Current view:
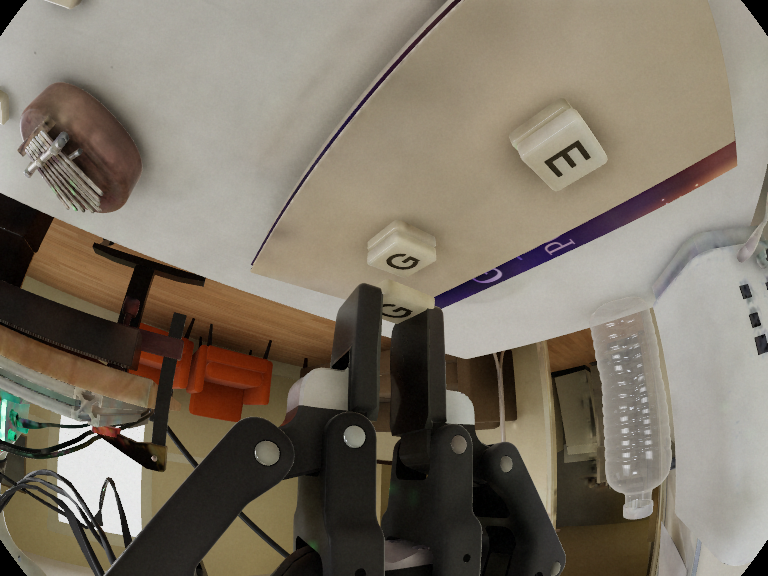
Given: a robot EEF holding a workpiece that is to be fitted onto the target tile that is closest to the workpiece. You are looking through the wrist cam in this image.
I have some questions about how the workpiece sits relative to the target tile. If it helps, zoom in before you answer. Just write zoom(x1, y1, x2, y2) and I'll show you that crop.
zoom(320, 170, 470, 320)
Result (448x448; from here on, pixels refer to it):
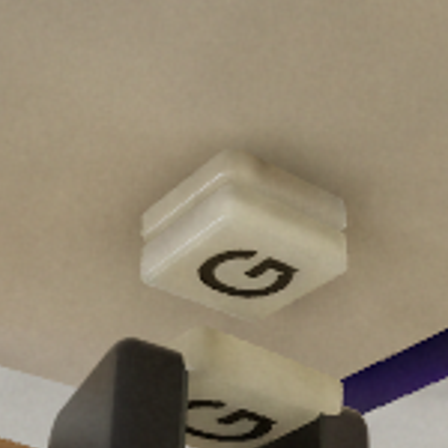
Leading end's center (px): [224, 380]
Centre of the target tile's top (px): [243, 276]
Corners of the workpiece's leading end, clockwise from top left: [105, 379], [200, 321], [349, 381], [243, 427]
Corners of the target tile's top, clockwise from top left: [134, 283], [230, 214], [355, 270], [254, 327]
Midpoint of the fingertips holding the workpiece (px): [209, 413]
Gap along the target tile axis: 17 mm
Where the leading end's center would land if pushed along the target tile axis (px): [225, 248]
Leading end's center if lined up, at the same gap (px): [244, 404]
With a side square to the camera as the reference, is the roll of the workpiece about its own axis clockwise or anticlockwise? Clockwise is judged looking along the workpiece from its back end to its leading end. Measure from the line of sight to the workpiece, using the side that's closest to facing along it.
Clockwise
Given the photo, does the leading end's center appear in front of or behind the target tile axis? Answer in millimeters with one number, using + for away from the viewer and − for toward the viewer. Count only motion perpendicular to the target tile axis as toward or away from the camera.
-7
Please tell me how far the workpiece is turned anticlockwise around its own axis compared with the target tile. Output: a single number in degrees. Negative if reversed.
2.5
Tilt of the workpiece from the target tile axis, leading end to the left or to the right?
Right
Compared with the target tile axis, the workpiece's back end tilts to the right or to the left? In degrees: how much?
Left, 4.9 deg
